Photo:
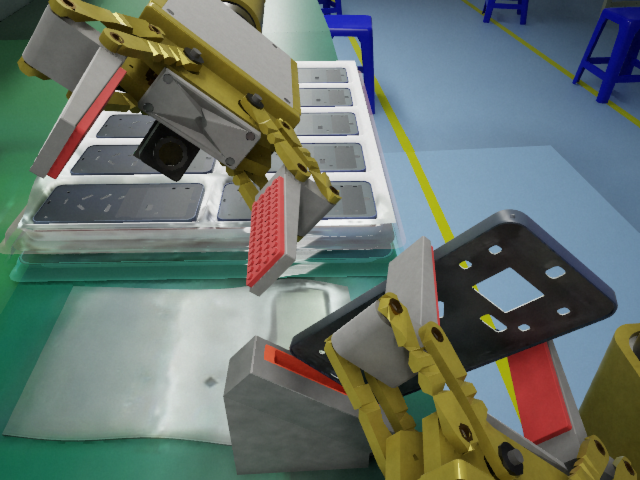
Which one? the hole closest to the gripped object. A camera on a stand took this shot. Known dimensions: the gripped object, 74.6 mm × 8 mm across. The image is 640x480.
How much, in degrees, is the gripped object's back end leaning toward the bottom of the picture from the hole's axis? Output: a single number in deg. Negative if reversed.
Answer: 6.8

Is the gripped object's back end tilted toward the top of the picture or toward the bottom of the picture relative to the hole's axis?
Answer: Down

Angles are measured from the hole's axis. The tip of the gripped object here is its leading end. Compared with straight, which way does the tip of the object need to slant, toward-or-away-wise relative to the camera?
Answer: Toward the camera

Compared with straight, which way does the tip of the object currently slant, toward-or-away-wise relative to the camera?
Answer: Away from the camera

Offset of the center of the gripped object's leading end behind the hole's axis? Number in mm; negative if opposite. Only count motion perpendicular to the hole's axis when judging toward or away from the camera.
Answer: -1.7

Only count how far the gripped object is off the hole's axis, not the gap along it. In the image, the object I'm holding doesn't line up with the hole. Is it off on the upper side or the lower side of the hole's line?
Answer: lower

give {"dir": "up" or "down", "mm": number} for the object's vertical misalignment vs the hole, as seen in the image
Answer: {"dir": "down", "mm": 1.1}

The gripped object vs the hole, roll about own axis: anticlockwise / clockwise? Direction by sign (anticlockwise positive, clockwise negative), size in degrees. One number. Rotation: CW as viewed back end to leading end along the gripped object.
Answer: -7.3

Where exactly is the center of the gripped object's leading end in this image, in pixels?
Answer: (332, 374)

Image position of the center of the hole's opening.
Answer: (324, 378)

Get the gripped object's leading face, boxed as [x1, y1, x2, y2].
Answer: [288, 342, 373, 404]

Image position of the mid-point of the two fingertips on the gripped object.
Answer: (470, 289)

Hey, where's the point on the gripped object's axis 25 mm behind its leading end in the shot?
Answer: (358, 361)

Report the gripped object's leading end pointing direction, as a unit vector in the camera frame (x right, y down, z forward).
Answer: [-0.59, 0.46, 0.66]

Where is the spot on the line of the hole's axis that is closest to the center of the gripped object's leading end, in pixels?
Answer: (333, 371)

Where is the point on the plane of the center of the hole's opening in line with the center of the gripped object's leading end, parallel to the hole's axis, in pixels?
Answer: (324, 380)
